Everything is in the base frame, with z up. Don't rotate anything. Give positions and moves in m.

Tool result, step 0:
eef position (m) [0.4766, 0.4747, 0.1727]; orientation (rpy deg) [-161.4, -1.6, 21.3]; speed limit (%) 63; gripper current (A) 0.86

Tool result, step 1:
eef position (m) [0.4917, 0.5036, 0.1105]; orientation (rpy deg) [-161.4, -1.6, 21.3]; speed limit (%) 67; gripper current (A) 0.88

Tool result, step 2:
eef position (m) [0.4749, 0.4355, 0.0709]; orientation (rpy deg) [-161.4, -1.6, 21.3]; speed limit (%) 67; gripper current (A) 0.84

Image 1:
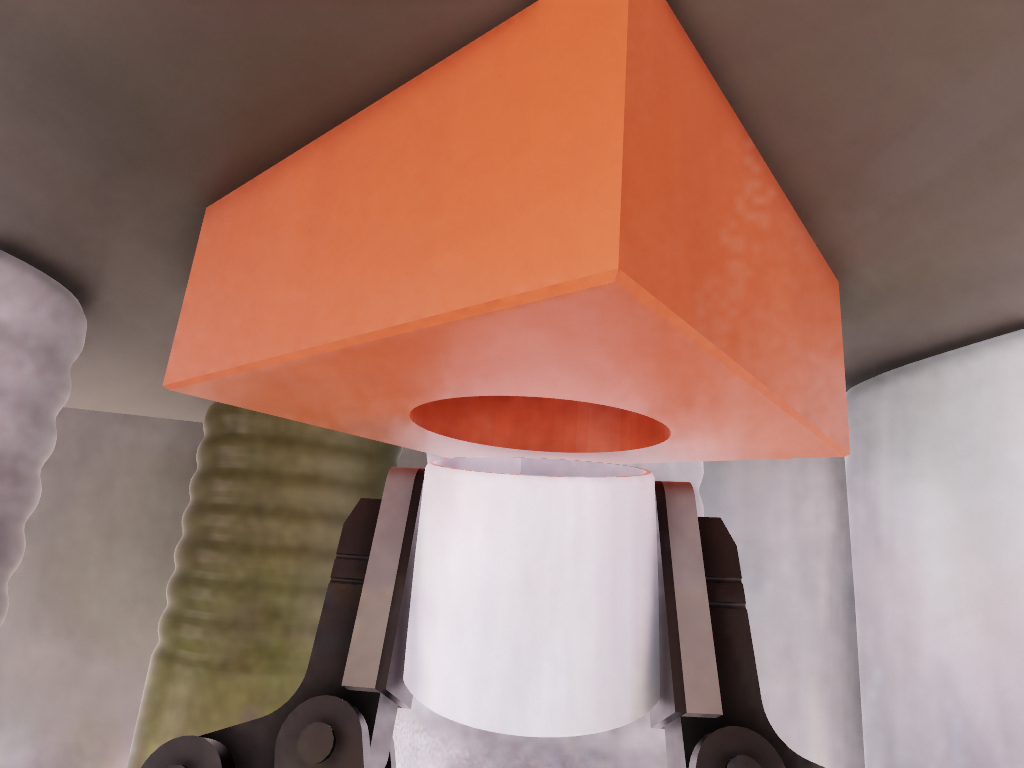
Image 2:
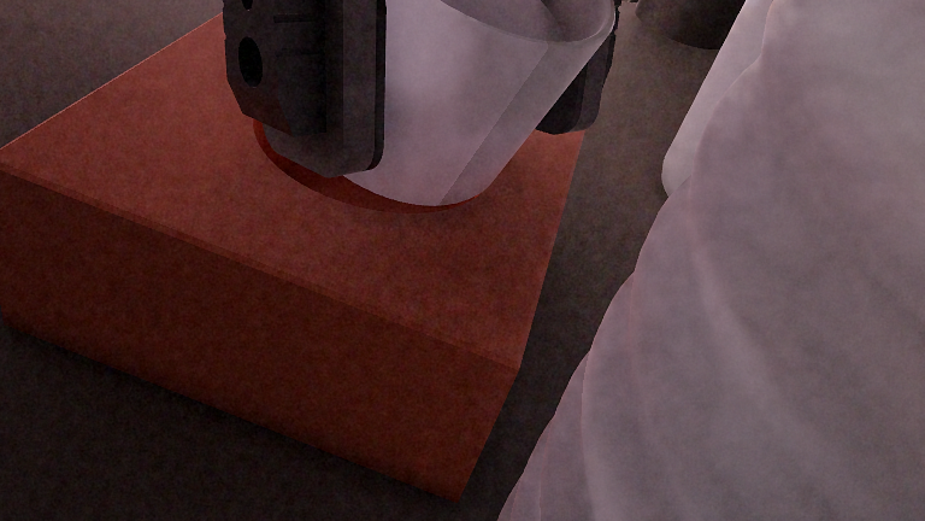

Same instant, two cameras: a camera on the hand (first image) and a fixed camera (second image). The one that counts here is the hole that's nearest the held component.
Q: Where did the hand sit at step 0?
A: [0.4766, 0.4747, 0.1727]

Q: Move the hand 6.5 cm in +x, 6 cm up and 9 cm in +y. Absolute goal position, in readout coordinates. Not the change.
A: [0.5399, 0.5255, 0.1309]
